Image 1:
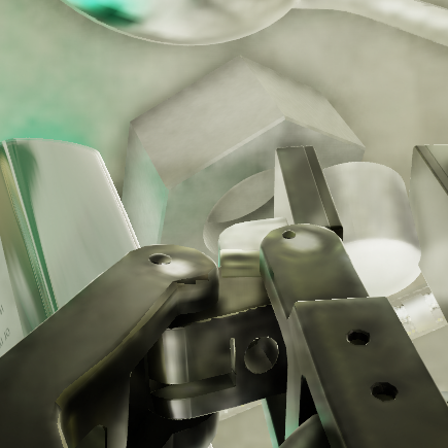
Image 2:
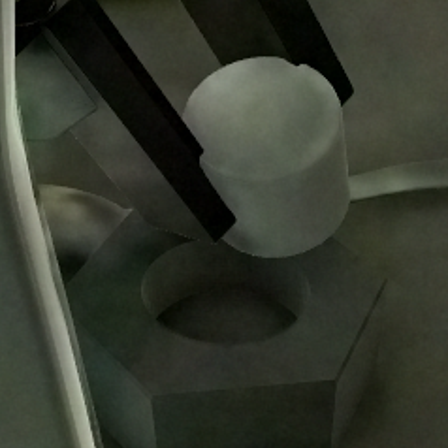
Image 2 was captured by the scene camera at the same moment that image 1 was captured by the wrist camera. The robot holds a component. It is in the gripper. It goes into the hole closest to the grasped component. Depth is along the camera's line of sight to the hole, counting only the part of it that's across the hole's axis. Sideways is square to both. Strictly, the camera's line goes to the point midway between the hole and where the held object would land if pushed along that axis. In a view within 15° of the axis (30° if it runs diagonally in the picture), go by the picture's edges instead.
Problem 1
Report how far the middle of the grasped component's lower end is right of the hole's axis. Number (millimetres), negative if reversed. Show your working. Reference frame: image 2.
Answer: Leading end at x=278, y=197, hole at x=226, y=287
Gap along the axis ≈ 6.4 mm
Pushed straight in, it lands at x=277, y=230
Its miss has a component of 51.0 px right
Scale that way ≈ 6.27 px/mm
Offset = 51.0 / 6.27 = 8.1 mm
Answer: 8.1
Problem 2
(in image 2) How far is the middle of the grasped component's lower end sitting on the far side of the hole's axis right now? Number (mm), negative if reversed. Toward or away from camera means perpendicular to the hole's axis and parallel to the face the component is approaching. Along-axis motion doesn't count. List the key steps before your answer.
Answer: Image 2: leading end at x=278, y=197, hole at x=226, y=287
Image 1: leading end at x=348, y=197, hole at x=260, y=214
Let g be the gap along the axis, d the offset away from image 2's camera, and s the offset to the right in image 2
s ≈ 8.1 mm
In image 2 it looks 14.3 mm out along the axis: 0.78 g + 0.63 d - 0.02 s = 14.3
In image 1 it looks 17.0 mm across the axis (right is positive): 0.94 d + 0.35 s = 17.0
Solving: g = 6.4 mm, d = 15.1 mm
Answer: 15.1
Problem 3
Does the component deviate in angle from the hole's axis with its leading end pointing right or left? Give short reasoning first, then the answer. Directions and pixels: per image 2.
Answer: Leading end at x=278, y=197
10 mm back along its center line: x=269, y=154
If it were straight, that would be at x=279, y=140
The difference has a component of 10.4 px left
At about 6.62 px/mm, that's 10.4 / 6.62 = 1.6 mm
Its rear end leans asin(1.6 / 10) = 9° that way, so its leading end points right
Answer: right
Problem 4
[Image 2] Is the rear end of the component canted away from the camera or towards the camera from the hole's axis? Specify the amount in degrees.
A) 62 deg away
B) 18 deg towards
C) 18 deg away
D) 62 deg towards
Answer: B
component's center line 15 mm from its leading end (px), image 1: x=361, y=259
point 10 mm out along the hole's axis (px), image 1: x=282, y=249
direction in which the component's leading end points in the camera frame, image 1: [-0.09, -0.74, 0.66]
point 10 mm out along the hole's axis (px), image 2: x=224, y=233
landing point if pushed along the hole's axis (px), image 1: x=332, y=176
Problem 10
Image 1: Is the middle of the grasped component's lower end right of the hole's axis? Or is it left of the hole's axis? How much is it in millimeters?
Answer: right, 16.8 mm
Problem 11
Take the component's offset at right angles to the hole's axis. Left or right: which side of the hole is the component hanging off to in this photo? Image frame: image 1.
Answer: right
